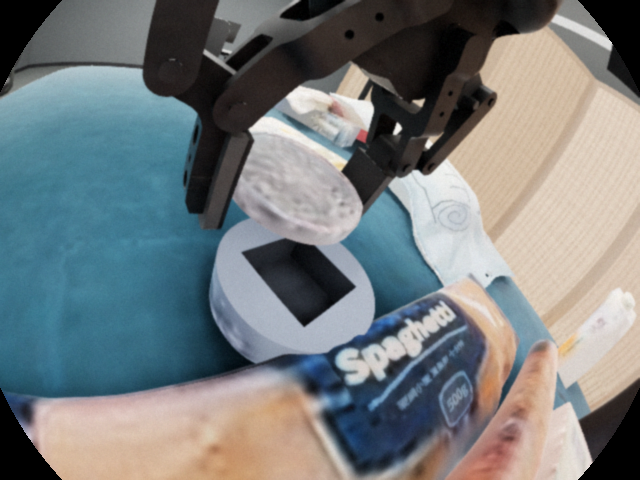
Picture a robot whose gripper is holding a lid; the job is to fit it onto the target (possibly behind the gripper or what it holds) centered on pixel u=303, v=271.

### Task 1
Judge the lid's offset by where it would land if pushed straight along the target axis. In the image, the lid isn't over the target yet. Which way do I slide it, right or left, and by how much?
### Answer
Right, 18.3 mm

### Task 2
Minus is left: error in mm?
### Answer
-18.3 mm

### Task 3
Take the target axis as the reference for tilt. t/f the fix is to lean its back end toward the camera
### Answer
false

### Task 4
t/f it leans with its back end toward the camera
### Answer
true

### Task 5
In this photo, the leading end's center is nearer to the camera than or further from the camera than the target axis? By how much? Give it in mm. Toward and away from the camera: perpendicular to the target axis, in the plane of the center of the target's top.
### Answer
28.8 mm further

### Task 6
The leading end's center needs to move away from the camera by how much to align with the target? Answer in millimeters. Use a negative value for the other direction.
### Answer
-28.8

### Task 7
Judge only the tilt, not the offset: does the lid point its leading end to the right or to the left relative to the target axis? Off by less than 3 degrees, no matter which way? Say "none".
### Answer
Left

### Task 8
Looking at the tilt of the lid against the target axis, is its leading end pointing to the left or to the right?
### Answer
Left

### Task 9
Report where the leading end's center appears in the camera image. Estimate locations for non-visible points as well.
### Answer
(293, 185)

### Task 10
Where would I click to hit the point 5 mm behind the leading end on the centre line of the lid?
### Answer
(298, 176)

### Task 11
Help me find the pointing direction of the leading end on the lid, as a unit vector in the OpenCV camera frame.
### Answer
[-0.52, 0.61, 0.60]

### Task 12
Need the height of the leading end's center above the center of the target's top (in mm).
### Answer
12.9

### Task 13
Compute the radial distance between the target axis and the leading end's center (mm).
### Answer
34.1

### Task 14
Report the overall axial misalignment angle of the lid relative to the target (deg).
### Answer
8
